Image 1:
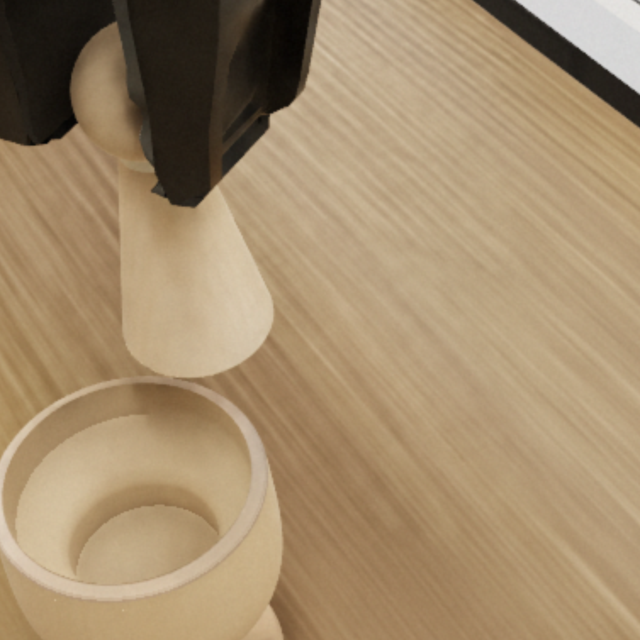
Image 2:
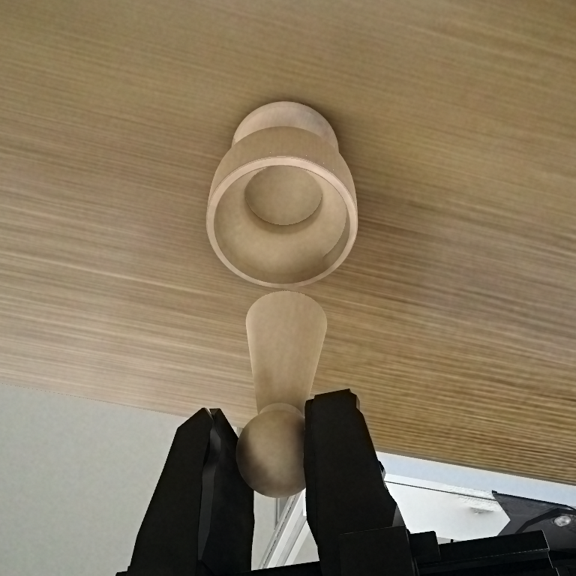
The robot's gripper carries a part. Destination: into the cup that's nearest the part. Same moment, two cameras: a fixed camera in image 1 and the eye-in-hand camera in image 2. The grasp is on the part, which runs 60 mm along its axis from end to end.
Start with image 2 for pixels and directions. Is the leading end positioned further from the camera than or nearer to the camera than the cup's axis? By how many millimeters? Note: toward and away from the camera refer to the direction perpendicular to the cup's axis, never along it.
further, 22 mm

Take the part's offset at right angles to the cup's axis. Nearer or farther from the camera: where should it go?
nearer

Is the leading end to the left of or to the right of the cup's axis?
right

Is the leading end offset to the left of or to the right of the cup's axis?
right

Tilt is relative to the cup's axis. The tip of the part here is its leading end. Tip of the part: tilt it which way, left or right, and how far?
2° to the left

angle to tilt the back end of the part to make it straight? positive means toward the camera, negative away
-2°
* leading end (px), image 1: (197, 319)
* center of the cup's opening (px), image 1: (125, 480)
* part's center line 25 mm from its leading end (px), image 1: (171, 212)
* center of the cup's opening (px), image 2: (281, 228)
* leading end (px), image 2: (286, 323)
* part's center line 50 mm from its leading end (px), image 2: (278, 454)
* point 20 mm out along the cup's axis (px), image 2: (280, 263)
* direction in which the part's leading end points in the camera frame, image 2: [0.03, -0.56, 0.82]
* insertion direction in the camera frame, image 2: [0.01, -0.59, 0.80]
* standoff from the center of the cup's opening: 20 mm
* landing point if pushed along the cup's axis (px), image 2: (287, 285)
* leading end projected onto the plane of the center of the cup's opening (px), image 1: (215, 398)

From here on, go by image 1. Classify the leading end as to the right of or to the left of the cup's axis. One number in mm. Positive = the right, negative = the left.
+18

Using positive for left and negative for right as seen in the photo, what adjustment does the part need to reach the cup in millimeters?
+18 mm
